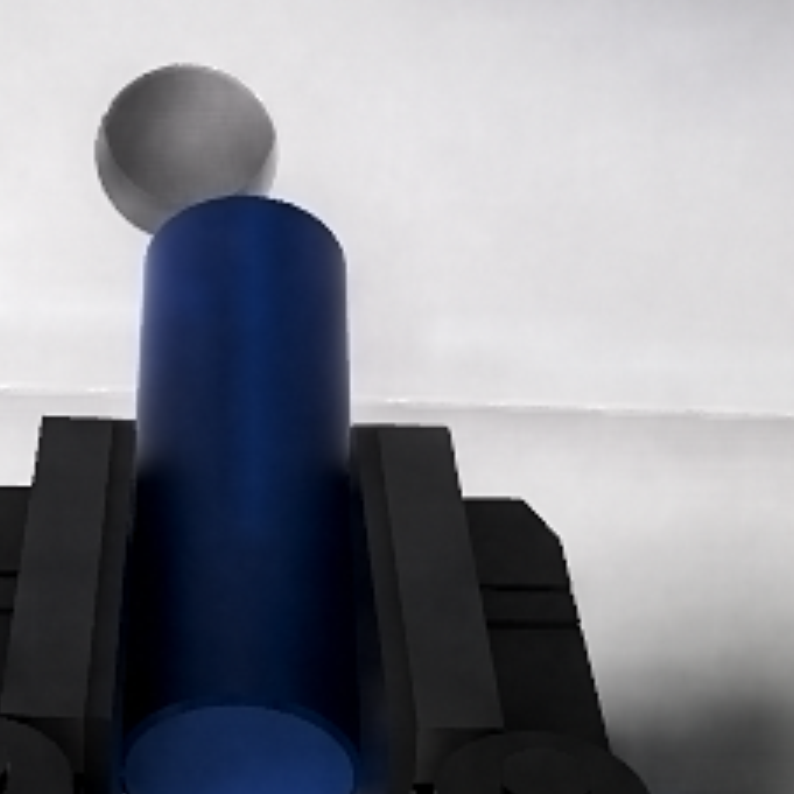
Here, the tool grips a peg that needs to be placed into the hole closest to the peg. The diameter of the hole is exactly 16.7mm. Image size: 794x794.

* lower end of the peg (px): (244, 267)
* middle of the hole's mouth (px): (186, 153)
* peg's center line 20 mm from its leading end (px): (242, 452)
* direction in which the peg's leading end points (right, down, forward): [0.06, -0.65, 0.76]
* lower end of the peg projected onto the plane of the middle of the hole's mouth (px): (246, 159)
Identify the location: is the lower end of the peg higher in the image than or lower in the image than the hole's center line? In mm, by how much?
0 mm
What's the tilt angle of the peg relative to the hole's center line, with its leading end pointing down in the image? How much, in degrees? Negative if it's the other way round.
-27
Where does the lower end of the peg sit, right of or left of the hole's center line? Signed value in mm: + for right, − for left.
6
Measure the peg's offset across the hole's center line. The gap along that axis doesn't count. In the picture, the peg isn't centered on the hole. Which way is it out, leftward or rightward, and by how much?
Rightward, 6 mm
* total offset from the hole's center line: 6 mm
